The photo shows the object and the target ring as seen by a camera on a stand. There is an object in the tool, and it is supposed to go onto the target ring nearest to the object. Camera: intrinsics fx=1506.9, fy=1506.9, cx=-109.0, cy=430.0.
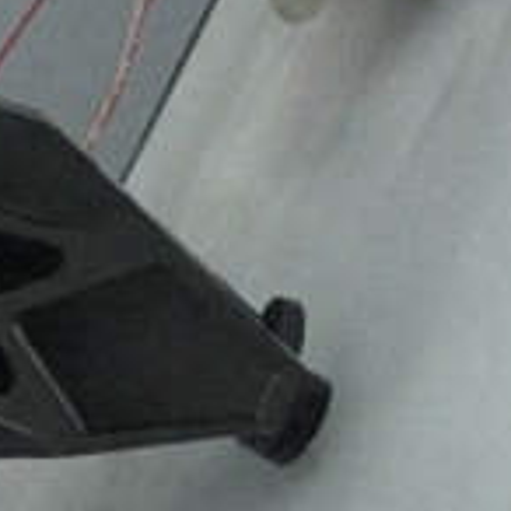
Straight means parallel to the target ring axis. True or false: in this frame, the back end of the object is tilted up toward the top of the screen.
False
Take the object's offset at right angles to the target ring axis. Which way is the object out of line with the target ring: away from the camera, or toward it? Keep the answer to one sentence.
It is out of line toward the camera.
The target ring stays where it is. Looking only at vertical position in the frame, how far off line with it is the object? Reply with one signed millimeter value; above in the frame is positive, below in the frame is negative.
+4.8 mm
